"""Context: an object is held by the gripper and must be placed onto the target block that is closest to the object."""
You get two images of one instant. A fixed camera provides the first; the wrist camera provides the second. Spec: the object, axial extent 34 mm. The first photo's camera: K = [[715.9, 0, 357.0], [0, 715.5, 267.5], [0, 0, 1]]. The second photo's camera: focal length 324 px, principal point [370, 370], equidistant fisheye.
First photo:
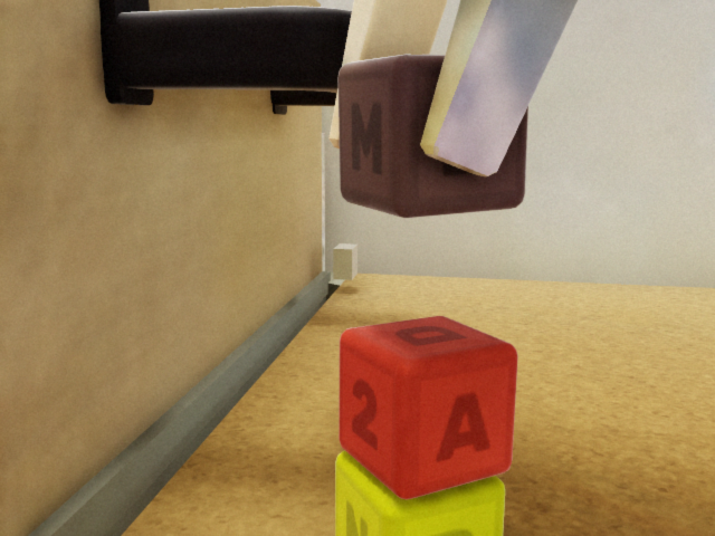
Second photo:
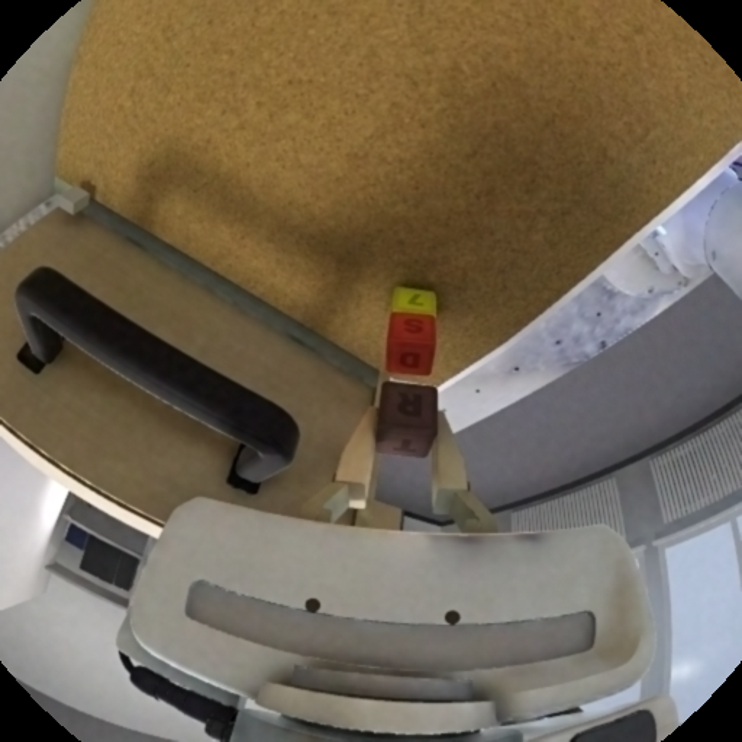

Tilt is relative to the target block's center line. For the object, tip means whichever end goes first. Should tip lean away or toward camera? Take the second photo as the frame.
away
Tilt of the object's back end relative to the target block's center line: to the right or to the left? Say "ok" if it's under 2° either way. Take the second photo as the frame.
ok
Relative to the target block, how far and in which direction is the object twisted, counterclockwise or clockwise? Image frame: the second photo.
It's twisted 3.4° clockwise.
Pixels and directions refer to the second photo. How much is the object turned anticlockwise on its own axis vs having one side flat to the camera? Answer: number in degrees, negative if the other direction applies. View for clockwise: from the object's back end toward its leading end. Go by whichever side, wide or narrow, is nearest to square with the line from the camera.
-5.8
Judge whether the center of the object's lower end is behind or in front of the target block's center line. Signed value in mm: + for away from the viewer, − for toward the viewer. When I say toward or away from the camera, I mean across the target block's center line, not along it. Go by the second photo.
0.2
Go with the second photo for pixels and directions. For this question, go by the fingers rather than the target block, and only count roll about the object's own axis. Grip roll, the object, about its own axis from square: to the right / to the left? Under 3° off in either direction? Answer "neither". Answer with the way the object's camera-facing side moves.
right
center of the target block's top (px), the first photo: [426, 334]
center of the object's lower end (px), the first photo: [428, 206]
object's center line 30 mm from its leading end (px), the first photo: [429, 78]
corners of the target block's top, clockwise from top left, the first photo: [340, 326], [442, 312], [518, 343], [405, 363]
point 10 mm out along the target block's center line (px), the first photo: [427, 296]
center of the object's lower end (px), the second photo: [407, 397]
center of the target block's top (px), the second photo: [409, 360]
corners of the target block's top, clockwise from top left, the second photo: [387, 341], [435, 346], [429, 377], [386, 373]
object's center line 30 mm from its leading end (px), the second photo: [404, 439]
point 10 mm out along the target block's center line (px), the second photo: [409, 371]
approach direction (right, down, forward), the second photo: [0.13, -0.74, 0.66]
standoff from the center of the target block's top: 32.5 mm
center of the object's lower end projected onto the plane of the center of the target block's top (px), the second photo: [409, 360]
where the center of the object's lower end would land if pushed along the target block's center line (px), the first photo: [425, 334]
